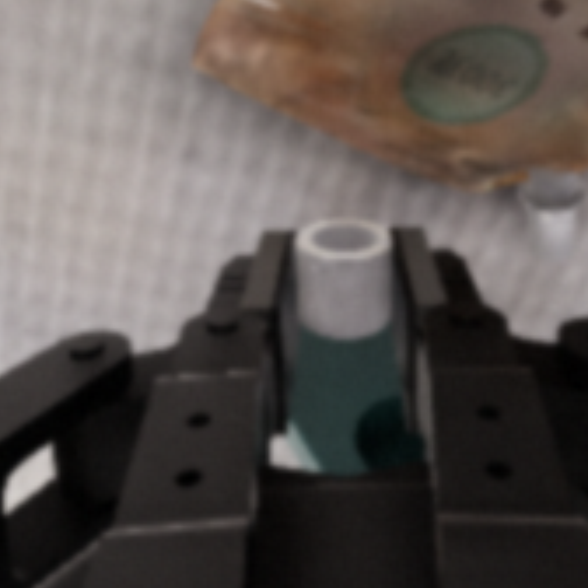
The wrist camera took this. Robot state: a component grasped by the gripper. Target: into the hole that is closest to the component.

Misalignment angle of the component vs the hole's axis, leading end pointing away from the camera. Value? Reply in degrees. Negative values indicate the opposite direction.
-14

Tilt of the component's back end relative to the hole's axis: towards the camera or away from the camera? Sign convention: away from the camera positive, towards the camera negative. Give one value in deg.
14

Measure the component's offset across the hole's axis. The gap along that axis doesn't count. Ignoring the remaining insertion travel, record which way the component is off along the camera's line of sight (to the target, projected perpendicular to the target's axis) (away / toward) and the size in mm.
Away, 4.8 mm

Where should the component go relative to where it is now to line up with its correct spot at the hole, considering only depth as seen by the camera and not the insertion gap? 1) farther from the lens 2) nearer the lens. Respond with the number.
2
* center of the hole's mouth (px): (401, 434)
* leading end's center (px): (344, 315)
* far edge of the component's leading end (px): (340, 293)
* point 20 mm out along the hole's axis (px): (392, 366)
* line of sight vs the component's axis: 61°
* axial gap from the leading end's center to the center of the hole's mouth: 30.8 mm
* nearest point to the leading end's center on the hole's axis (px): (386, 326)
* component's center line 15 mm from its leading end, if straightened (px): (335, 256)
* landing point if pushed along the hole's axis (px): (361, 421)
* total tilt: 16°
